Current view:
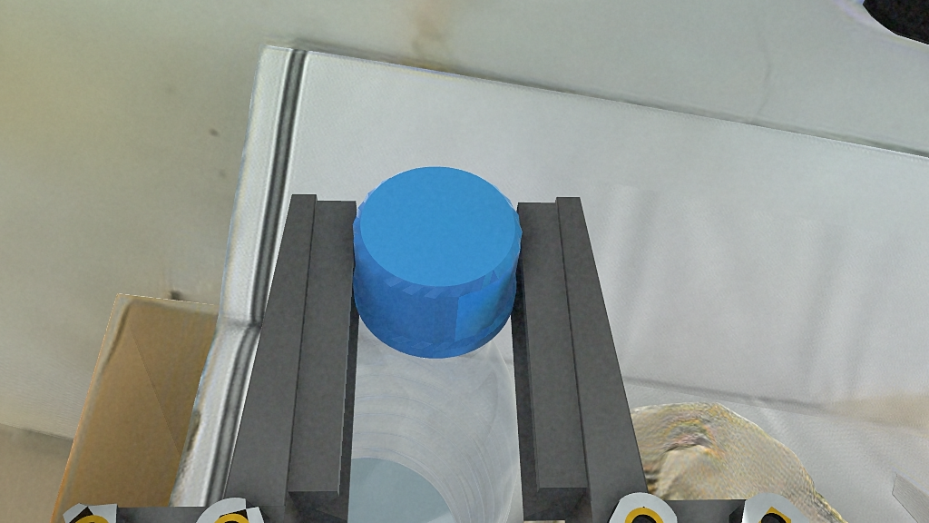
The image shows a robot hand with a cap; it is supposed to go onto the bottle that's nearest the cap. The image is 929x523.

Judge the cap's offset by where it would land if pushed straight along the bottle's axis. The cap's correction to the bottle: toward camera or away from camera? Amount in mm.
Away from camera, 2 mm.
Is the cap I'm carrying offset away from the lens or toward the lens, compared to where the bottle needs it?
It's offset toward the lens.
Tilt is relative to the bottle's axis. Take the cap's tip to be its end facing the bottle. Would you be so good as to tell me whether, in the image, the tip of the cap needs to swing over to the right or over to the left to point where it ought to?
It needs to swing 7° over to the left.
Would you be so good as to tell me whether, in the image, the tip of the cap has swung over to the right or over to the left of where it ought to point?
It has swung 7° over to the right.
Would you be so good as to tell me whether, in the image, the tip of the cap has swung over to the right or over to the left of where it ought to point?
It has swung 7° over to the right.
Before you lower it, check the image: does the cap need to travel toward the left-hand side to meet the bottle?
No
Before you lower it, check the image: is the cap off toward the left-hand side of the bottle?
Yes
